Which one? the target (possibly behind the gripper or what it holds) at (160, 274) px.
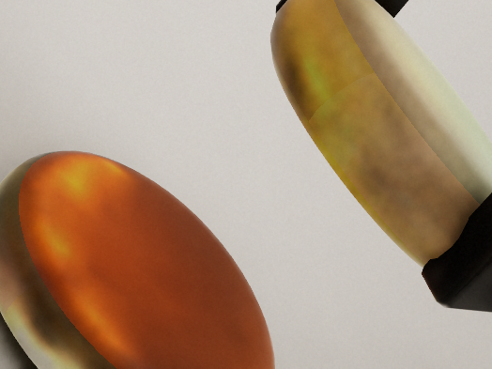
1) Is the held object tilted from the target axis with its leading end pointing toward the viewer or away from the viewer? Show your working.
If it were straight, the held object would be seen about 69° from end-on
It's seen about 79° from end-on
Its rear end leans 79 - 69 = 10° away from the viewer, so its leading end points toward the viewer
So: toward

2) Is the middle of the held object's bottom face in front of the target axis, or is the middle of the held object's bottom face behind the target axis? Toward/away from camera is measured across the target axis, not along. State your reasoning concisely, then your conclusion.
Leading end at [356, 160], target at [160, 274]
Gap along the axis ≈ 38.0 mm
Pushed straight on, it lands at [221, 287]
Its miss has a component of 35.1 px away from the viewer
Scale that way ≈ 2.51 px/mm
Offset = 35.1 / 2.51 = 14.0 mm
So: behind

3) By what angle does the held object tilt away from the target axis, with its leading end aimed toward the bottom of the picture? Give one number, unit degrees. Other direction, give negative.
-7
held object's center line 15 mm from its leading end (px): [423, 111]
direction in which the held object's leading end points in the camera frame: [-0.76, 0.60, 0.25]
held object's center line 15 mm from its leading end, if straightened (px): [413, 106]
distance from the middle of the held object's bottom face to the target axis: 17.0 mm
